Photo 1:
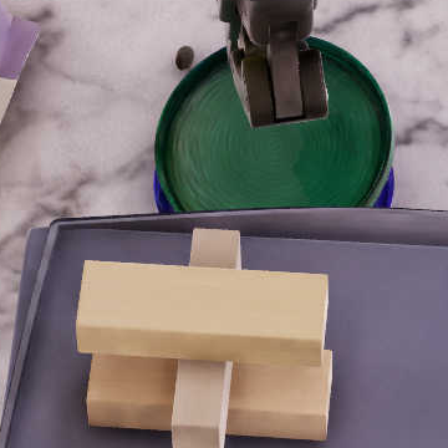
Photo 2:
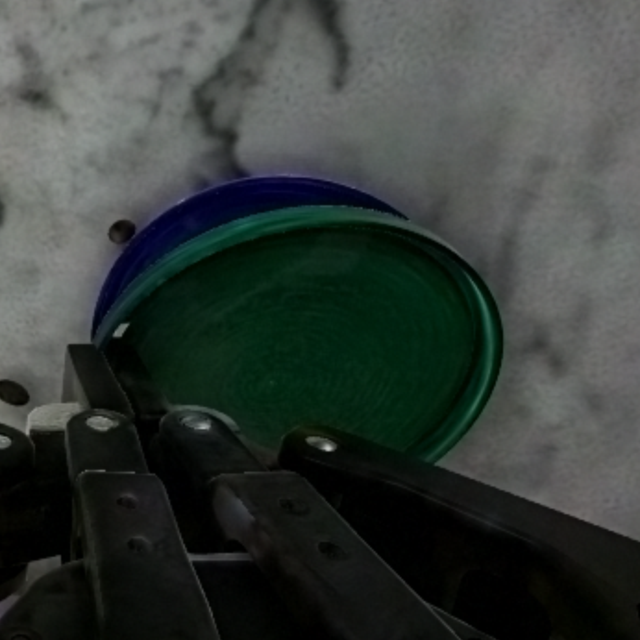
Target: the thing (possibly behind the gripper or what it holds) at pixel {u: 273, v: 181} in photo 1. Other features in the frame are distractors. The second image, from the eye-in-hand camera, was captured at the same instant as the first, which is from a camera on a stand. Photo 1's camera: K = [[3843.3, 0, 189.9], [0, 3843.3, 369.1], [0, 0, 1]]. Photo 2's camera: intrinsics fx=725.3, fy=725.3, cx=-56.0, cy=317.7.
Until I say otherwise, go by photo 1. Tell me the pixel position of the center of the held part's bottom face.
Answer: [276, 148]

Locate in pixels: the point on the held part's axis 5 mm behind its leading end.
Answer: [273, 143]

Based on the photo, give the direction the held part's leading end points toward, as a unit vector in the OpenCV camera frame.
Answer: [0.25, 0.33, 0.91]

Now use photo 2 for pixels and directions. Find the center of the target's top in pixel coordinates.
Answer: [264, 351]

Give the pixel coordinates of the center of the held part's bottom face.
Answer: [271, 376]

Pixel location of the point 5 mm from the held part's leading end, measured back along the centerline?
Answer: [277, 390]

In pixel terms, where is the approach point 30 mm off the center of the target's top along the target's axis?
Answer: [274, 401]

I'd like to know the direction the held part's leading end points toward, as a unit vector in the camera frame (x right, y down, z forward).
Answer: [0.10, -0.57, 0.82]

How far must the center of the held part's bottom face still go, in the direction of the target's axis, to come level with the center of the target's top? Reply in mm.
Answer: 19.1 mm

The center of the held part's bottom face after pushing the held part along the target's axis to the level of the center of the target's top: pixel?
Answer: [265, 346]

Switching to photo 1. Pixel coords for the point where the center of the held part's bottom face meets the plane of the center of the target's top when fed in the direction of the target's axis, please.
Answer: [277, 180]

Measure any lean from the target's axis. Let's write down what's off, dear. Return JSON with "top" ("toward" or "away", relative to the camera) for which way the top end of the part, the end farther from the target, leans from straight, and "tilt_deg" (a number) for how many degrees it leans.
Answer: {"top": "toward", "tilt_deg": 14}

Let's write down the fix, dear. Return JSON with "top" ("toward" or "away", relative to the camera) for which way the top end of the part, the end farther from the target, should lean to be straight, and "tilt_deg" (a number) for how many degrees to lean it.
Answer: {"top": "away", "tilt_deg": 14}
